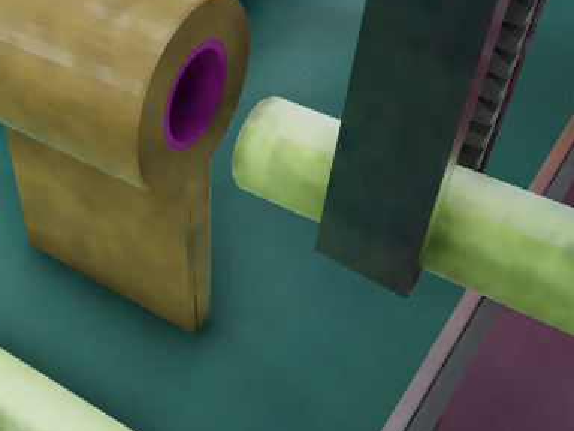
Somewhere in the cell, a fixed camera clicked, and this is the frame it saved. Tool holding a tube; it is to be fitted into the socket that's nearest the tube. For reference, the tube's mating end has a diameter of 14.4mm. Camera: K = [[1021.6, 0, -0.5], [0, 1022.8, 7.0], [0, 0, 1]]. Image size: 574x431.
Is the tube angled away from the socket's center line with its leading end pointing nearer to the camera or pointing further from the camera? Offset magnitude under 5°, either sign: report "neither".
neither
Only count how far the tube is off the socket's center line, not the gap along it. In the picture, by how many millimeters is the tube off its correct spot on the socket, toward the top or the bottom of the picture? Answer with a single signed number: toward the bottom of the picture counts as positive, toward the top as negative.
+3.1 mm
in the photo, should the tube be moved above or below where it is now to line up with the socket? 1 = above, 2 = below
1
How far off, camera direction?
1.5 mm too far from the camera.
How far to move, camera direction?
1.5 mm toward the camera.
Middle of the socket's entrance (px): (196, 95)
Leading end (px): (252, 139)
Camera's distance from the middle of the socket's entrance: 16.0 cm
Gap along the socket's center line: 10.1 mm
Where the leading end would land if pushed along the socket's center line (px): (193, 115)
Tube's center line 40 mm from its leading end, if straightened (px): (539, 255)
